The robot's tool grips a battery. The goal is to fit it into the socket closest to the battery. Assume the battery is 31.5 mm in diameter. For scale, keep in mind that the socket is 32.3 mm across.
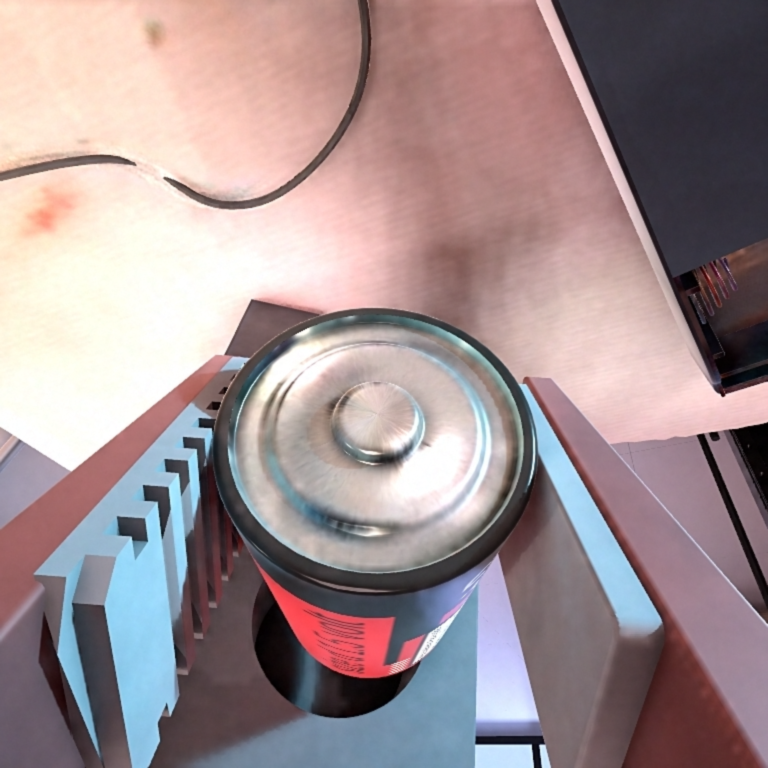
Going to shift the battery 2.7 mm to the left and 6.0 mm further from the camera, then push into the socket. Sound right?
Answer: Not yet. That move goes the wrong way. Tilt the battery's tail end 5.2° to the right and 8.3° further from the camera, pivoting on its leading end. Shift the battery 2.7 mm to the left and 6.0 mm nearer to the camera. Then guide it straight in.

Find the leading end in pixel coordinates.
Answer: (369,581)

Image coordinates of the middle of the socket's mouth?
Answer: (342,615)

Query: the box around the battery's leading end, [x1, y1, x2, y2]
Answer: [284, 501, 454, 678]

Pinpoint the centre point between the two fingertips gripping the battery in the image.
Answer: (378,434)

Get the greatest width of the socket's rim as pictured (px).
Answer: 185

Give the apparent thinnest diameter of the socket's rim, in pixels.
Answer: 175

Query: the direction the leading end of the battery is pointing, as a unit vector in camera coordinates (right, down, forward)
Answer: [-0.03, 0.57, 0.82]

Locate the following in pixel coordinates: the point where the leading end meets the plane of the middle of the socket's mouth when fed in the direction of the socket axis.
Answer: (366,590)

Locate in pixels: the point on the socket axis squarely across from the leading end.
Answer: (344,607)

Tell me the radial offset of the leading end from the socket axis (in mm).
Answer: 6.6
